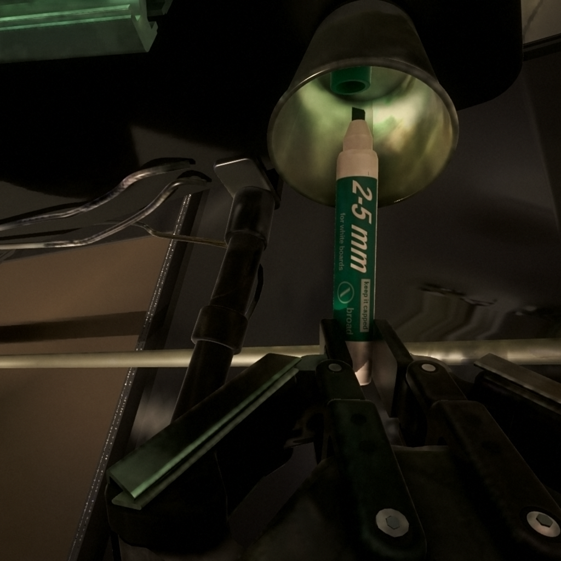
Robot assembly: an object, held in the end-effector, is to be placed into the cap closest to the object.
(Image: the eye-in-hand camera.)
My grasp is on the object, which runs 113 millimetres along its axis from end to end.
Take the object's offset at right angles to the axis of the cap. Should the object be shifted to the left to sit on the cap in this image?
Yes
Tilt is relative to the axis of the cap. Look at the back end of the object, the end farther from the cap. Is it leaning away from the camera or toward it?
Toward it
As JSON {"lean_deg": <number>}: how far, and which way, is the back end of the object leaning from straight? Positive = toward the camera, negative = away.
{"lean_deg": 4.7}
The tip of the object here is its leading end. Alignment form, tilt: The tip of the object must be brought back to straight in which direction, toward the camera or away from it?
The tip must be brought back 4.7° toward the camera.
